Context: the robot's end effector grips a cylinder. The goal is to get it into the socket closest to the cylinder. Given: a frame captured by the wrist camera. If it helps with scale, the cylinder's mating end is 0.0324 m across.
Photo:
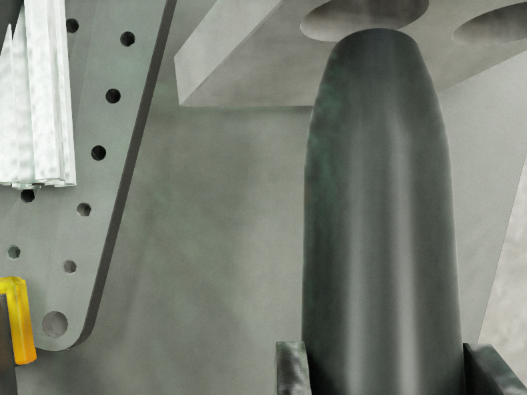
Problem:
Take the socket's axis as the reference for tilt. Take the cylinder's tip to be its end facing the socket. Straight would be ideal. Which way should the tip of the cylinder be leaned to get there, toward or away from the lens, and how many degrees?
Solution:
Toward the lens, 16°

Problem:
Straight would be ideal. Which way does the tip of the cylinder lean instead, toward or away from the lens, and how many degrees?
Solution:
Away from the lens, 16°

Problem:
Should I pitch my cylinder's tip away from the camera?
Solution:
No.

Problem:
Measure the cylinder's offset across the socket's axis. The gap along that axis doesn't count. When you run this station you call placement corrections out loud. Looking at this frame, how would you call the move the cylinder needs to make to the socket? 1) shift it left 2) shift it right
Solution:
1

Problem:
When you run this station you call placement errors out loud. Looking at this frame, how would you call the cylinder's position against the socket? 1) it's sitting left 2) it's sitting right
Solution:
2

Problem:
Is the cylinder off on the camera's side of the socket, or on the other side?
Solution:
the other side

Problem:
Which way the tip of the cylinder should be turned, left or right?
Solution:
It should be turned to the left.

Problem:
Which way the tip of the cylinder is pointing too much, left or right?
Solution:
It points too much to the right.
